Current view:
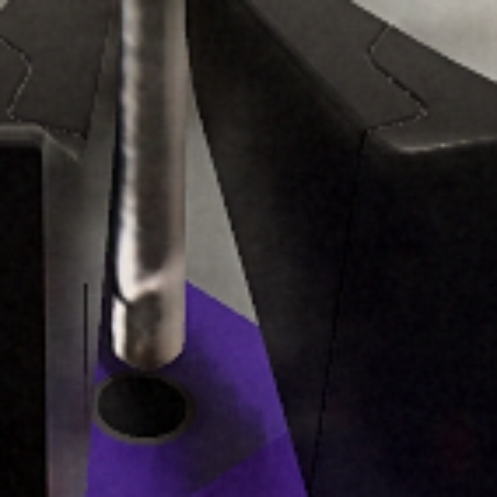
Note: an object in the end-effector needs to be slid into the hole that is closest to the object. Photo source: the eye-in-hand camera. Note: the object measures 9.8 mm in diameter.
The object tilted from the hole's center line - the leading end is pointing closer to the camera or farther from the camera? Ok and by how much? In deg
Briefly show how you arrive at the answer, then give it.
Leading end at (144, 354)
30 mm back along its center line: (146, 129)
If it were straight, that would be at (140, 126)
The difference has a component of 3.1 px closer to the camera
At about 3.1 px/mm, that's 3.1 / 3.1 = 1.0 mm
Its back end leans asin(1.0 / 30) = 2° that way, so its leading end points farther from the camera
Final answer: Farther, 2 deg
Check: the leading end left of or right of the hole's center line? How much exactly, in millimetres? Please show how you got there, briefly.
Leading end at (144, 354), hole at (141, 405)
Gap along the axis ≈ 2.4 mm
Pushed straight in, it lands at (144, 371)
Its miss has a component of 3.4 px right
Scale that way ≈ 8.07 px/mm
Offset = 3.4 / 8.07 = 0.4 mm
Final answer: Right, 0.4 mm
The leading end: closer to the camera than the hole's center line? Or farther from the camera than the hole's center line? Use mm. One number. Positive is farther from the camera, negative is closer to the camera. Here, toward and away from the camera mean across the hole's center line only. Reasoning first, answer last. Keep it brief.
Leading end at (144, 354), hole at (141, 405)
Gap along the axis ≈ 2.4 mm
Pushed straight in, it lands at (144, 371)
Its miss has a component of 33.6 px farther from the camera
Scale that way ≈ 5.38 px/mm
Offset = 33.6 / 5.38 = 6.2 mm
Final answer: 6.2
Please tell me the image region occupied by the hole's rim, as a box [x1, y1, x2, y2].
[97, 376, 186, 437]
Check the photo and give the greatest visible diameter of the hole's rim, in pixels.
90 px
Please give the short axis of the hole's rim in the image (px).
61 px
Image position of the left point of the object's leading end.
(109, 351)
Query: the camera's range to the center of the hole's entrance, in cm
13.0 cm
